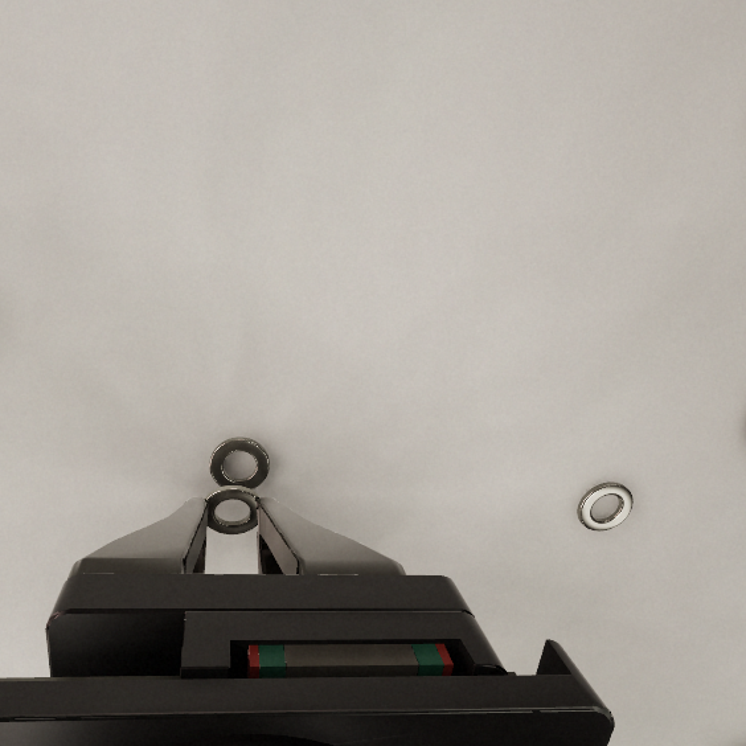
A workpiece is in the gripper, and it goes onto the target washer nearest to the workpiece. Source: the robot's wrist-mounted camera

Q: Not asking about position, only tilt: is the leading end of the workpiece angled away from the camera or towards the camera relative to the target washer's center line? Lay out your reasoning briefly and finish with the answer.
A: If it were straight, the workpiece would be seen about 32° from end-on
It's seen about 44° from end-on
Its back end leans 44 - 32 = 12° away from the camera, so its leading end points towards the camera
Answer: towards
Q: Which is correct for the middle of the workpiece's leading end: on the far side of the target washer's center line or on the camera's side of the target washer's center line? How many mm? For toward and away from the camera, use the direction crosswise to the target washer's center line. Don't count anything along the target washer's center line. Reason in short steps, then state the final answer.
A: Leading end at (232, 508), target washer at (239, 466)
Gap along the axis ≈ 11.5 mm
Pushed straight on, it lands at (232, 489)
Its miss has a component of 22.4 px away from the camera
Scale that way ≈ 2.69 px/mm
Offset = 22.4 / 2.69 = 8.3 mm
Answer: far side, 8.3 mm
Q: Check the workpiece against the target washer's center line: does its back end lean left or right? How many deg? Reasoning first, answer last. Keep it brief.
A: Leading end at (232, 508)
10 mm back along its center line: (232, 532)
If it were straight, that would be at (233, 527)
The difference has a component of 0.5 px left
At about 3.4 px/mm, that's 0.5 / 3.4 = 0.1 mm
Its back end leans asin(0.1 / 10) = 1° that way, so its leading end points right
Answer: left, 1 deg
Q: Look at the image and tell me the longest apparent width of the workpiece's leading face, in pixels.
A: 63 px
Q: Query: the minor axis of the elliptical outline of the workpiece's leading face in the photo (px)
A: 46 px
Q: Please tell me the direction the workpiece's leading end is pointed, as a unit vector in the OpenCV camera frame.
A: [-0.06, -0.56, 0.82]
